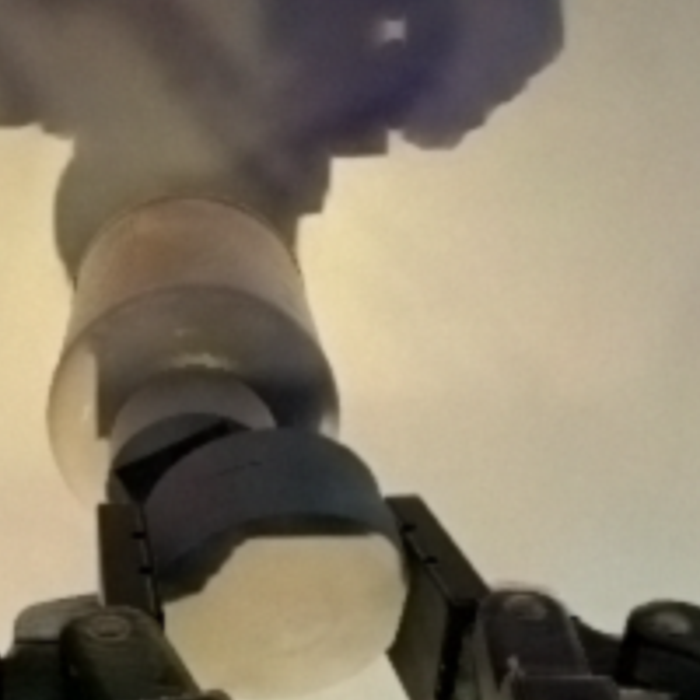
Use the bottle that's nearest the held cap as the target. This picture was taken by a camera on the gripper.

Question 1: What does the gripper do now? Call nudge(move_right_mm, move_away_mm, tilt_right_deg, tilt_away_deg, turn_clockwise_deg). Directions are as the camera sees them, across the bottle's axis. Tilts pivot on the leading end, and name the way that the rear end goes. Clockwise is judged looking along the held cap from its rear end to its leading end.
nudge(-10.4, 4.5, -4, -10, 0)
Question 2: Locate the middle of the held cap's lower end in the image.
[262, 527]
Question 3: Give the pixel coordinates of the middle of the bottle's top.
[196, 493]
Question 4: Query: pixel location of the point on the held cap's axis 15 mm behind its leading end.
[276, 596]
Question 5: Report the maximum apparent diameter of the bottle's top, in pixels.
182 px
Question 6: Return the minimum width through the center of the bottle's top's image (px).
155 px
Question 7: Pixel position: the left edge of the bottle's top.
[105, 500]
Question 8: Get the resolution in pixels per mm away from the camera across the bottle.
5.0
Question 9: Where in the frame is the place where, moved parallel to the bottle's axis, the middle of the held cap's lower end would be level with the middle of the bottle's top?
[254, 466]
